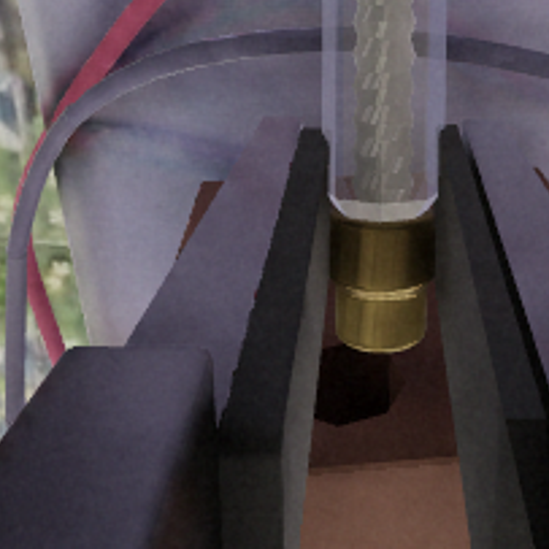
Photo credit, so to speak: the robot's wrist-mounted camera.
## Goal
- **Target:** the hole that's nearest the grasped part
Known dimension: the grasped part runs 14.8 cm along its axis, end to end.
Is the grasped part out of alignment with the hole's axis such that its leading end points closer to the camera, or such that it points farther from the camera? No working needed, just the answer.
closer
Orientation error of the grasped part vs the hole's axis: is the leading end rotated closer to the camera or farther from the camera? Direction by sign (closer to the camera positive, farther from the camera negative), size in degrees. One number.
10
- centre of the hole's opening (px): (344, 381)
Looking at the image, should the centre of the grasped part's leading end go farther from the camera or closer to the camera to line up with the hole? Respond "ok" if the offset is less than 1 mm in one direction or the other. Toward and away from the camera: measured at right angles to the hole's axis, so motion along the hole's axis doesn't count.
farther
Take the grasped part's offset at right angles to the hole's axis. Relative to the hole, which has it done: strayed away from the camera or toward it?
toward
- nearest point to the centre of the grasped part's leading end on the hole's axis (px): (342, 312)
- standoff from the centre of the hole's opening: 9 mm
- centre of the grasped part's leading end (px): (380, 338)
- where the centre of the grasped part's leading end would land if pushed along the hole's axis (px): (380, 410)
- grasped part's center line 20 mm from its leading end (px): (382, 143)
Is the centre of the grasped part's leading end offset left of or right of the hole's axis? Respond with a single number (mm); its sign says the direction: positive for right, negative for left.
4
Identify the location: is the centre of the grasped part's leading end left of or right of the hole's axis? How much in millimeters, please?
4 mm right
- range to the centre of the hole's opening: 8.9 cm
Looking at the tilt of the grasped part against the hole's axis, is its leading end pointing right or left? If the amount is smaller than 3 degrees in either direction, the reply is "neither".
neither
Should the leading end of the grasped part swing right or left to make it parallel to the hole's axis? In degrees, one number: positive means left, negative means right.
-1
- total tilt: 11 degrees
